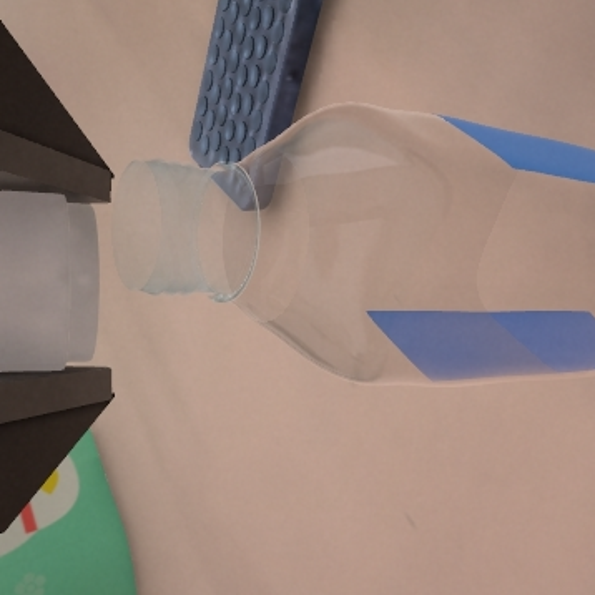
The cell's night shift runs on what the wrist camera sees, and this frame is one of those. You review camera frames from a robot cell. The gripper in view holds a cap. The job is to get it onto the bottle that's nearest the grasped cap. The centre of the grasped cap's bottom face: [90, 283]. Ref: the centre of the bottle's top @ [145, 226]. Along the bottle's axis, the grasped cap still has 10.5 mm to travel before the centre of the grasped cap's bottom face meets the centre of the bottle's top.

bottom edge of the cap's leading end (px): [90, 361]
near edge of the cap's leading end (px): [99, 286]
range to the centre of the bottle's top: 16.6 cm
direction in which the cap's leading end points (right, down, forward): [0.88, 0.00, 0.47]
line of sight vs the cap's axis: 84°
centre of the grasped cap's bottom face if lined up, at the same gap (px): [89, 222]
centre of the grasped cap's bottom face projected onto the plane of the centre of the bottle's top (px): [146, 284]

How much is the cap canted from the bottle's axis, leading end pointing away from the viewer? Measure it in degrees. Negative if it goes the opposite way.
-13

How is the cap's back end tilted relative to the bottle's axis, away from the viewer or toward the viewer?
away

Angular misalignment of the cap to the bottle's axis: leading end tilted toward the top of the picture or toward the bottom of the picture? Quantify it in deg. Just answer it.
0°
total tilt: 13°
